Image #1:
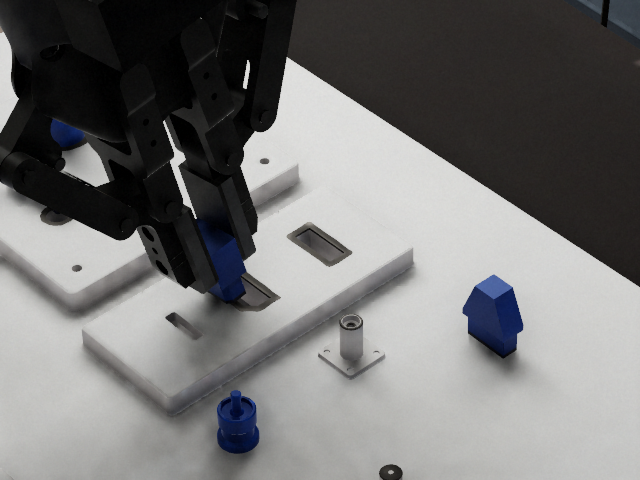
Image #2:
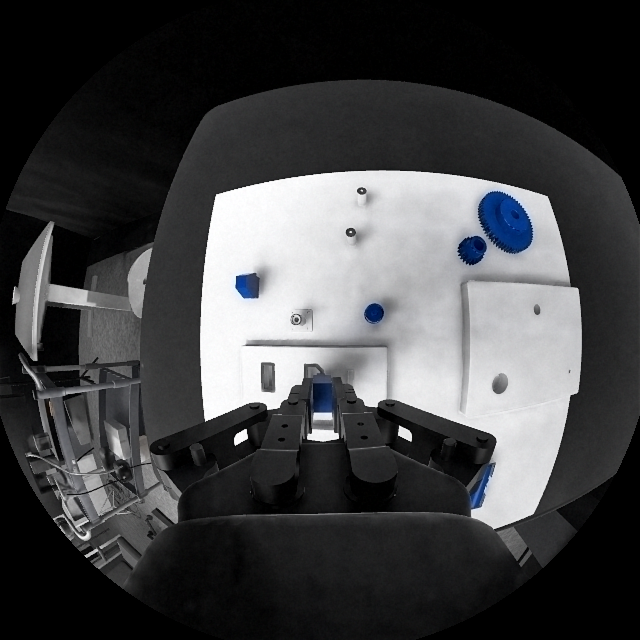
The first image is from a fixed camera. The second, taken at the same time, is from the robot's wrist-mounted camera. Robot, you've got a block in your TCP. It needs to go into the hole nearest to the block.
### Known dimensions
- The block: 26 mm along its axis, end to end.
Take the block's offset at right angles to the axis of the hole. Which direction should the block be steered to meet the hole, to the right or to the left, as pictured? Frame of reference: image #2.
It should be steered to the left.

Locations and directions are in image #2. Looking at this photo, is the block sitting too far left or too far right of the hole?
It's sitting too far right.

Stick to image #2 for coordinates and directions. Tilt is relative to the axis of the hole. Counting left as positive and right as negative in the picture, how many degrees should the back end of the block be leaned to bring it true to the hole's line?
10°

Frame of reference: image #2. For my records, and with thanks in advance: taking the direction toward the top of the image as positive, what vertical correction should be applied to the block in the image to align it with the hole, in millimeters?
+2.5 mm

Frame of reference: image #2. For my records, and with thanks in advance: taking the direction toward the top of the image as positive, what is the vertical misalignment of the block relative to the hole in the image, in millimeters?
-2.5 mm

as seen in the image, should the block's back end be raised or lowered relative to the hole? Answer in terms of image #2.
it should be raised.

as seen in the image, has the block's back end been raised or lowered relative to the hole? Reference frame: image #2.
it's been lowered.

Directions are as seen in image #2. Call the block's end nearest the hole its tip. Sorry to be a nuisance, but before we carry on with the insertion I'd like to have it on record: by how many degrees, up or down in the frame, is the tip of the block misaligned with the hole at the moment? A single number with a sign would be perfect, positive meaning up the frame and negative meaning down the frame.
+9°
